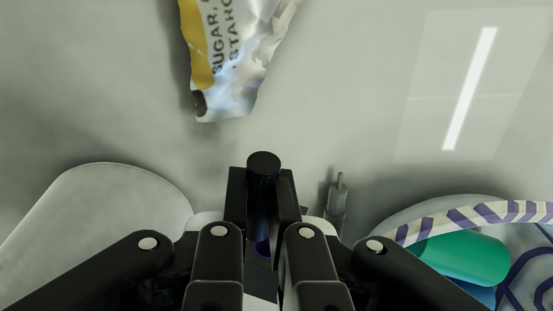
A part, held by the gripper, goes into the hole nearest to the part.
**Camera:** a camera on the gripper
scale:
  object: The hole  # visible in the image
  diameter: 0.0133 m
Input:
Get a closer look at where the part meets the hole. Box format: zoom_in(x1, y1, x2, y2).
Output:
zoom_in(180, 120, 370, 310)
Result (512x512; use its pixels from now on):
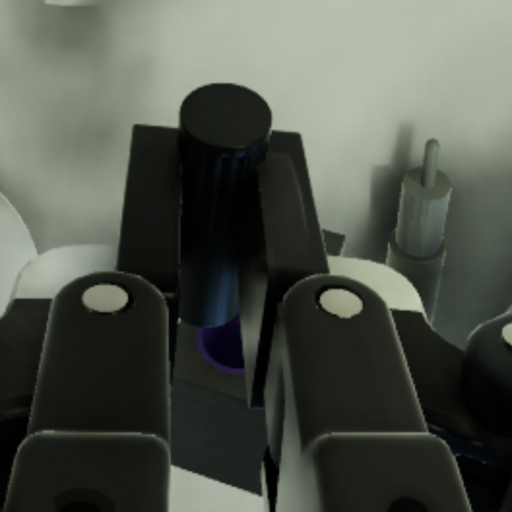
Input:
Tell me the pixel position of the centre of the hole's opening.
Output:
(239, 336)
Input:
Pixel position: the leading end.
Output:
(205, 295)
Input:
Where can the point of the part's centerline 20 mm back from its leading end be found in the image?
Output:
(214, 217)
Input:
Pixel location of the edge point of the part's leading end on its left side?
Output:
(167, 293)
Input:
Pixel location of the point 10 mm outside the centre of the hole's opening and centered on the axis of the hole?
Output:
(241, 301)
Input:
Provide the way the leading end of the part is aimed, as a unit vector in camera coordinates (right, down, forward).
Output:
[-0.11, 0.73, 0.68]
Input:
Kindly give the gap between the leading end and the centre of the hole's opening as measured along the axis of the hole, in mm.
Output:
16.3
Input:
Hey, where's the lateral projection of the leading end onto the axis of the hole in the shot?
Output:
(242, 277)
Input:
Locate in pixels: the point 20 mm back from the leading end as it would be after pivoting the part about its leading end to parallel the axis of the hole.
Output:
(207, 210)
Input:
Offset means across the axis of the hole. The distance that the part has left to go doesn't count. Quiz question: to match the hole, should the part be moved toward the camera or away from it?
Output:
Away from it
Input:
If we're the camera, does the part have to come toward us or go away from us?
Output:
away from us
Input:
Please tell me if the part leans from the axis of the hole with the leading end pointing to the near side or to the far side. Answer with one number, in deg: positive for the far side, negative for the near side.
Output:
+4
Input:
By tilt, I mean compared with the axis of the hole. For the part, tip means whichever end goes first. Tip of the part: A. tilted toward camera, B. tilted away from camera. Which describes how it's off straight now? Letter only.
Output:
B
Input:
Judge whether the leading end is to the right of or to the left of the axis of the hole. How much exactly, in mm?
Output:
6.1 mm left
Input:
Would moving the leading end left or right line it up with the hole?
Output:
right
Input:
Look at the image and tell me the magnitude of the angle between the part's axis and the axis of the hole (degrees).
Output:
5
